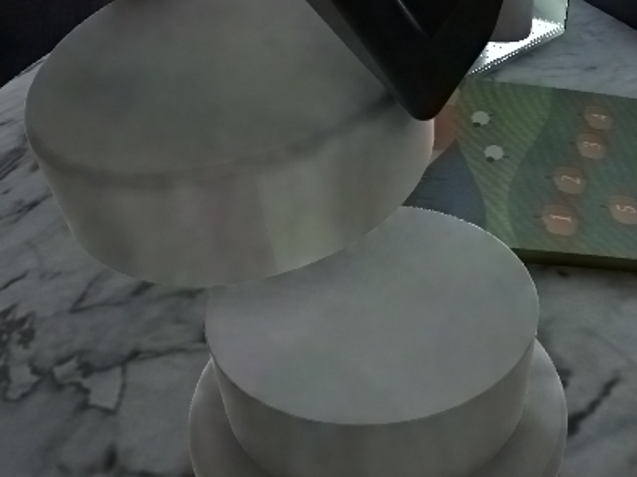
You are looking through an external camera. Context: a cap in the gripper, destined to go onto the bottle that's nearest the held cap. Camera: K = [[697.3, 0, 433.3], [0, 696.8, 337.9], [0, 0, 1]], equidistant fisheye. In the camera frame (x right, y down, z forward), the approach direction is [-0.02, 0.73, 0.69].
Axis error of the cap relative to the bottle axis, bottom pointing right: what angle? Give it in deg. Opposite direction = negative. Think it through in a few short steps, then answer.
Bottom at [243, 142]
10 mm back along its center line: [228, 75]
If it were straight, that would be at [234, 67]
The difference has a component of 5.1 px left
At about 8.7 px/mm, that's 5.1 / 8.7 = 0.6 mm
Its tail end leans asin(0.6 / 10) = 3° that way, so its bottom points right
Answer: +3
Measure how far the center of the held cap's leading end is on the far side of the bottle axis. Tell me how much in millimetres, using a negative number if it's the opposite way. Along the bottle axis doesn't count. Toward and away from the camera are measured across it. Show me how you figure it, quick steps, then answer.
Bottom at [243, 142], bottle at [371, 294]
Gap along the axis ≈ 14.6 mm
Pushed straight on, it lands at [257, 239]
Its miss has a component of 67.6 px away from the camera
Scale that way ≈ 4.77 px/mm
Offset = 67.6 / 4.77 = 14.2 mm
Answer: +14.2
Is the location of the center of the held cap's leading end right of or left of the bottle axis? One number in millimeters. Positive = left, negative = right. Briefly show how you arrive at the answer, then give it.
Bottom at [243, 142], bottle at [371, 294]
Gap along the axis ≈ 14.6 mm
Pushed straight on, it lands at [257, 239]
Its miss has a component of 106.4 px left
Scale that way ≈ 7.91 px/mm
Offset = 106.4 / 7.91 = 13.5 mm
Answer: +13.5
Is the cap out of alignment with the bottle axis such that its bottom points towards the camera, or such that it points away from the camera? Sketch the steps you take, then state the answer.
If it were straight, the cap would be seen about 64° from end-on
It's seen about 53° from end-on
Its tail end leans 64 - 53 = 11° towards the camera, so its bottom points away from the camera
Answer: away
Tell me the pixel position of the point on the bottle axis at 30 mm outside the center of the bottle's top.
[362, 53]
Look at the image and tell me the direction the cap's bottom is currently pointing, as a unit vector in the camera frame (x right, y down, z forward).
[-0.01, 0.57, 0.82]
